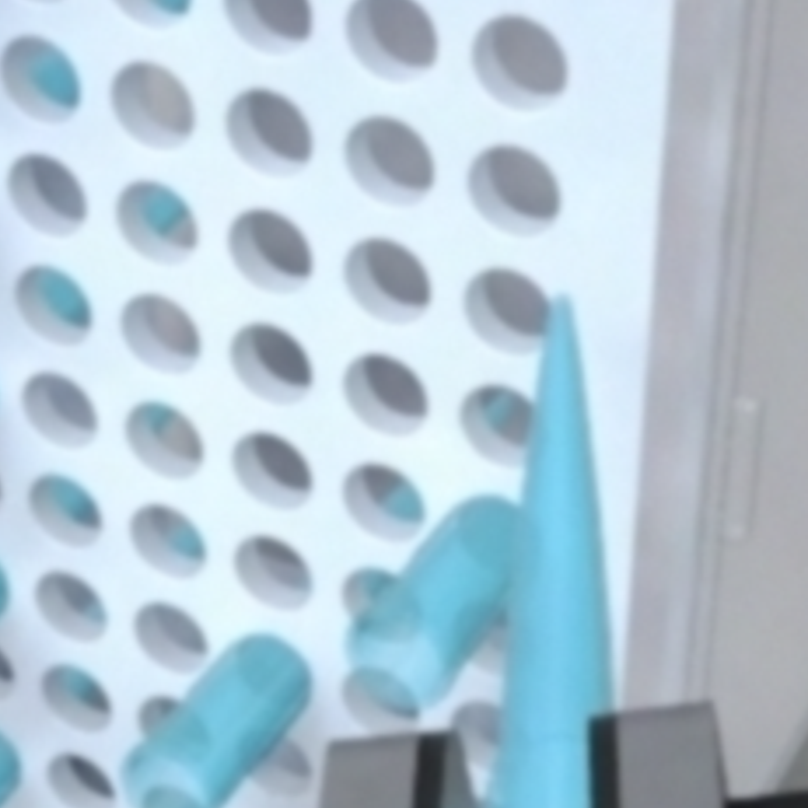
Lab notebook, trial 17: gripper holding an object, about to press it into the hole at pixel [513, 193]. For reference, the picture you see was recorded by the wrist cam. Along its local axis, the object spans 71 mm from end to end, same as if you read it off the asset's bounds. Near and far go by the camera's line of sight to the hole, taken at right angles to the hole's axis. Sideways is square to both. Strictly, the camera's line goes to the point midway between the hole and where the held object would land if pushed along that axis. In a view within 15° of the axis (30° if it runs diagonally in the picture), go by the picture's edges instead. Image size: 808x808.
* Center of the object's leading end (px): (561, 301)
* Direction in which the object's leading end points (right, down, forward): [0.05, -0.61, 0.79]
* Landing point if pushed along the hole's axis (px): (609, 248)
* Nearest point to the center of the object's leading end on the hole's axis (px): (461, 244)

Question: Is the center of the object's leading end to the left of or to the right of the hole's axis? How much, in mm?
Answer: Right, 8.1 mm

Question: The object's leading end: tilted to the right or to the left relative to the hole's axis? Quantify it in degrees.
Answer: Left, 21°

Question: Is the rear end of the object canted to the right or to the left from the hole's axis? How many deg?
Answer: Right, 21°
